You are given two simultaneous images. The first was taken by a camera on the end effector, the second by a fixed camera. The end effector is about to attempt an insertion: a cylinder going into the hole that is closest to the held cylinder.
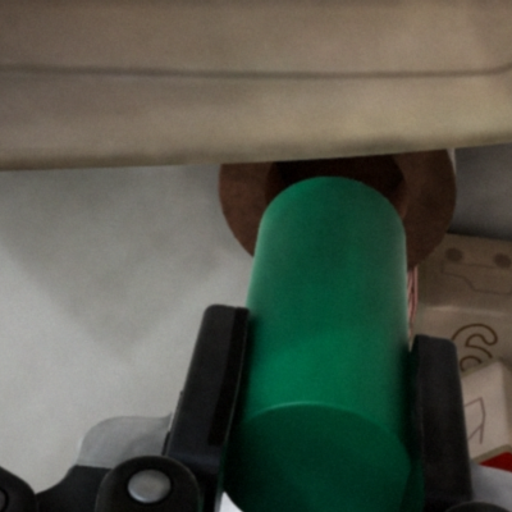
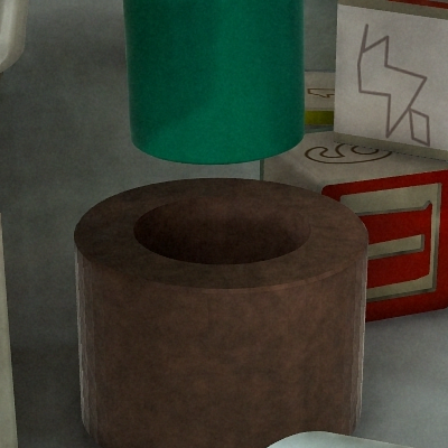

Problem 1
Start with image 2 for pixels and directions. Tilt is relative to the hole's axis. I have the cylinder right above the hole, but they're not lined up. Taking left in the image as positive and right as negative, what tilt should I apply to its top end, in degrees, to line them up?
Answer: -2°
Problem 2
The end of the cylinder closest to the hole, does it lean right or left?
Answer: It leans right.
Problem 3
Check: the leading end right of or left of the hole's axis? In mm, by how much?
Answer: 1 mm left
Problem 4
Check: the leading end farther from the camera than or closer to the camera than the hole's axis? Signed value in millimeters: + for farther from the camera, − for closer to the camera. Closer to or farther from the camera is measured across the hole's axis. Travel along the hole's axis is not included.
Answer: 0
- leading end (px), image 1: (331, 240)
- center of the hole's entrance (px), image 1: (335, 197)
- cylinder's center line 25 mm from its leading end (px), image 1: (325, 321)
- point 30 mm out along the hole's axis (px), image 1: (325, 286)
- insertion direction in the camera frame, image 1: [0.09, -0.63, 0.77]
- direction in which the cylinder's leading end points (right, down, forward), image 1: [0.07, -0.61, 0.79]
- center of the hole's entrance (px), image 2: (222, 228)
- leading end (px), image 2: (218, 136)
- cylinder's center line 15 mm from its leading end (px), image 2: (214, 46)
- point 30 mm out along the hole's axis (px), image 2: (223, 56)
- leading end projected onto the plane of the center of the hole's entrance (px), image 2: (218, 229)
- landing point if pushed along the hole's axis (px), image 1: (337, 194)
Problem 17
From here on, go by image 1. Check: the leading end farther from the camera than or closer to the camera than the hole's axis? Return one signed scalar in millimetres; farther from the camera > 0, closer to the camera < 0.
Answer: -1
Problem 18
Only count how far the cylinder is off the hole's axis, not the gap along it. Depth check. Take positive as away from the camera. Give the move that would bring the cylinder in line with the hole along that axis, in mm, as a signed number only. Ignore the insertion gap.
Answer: +1
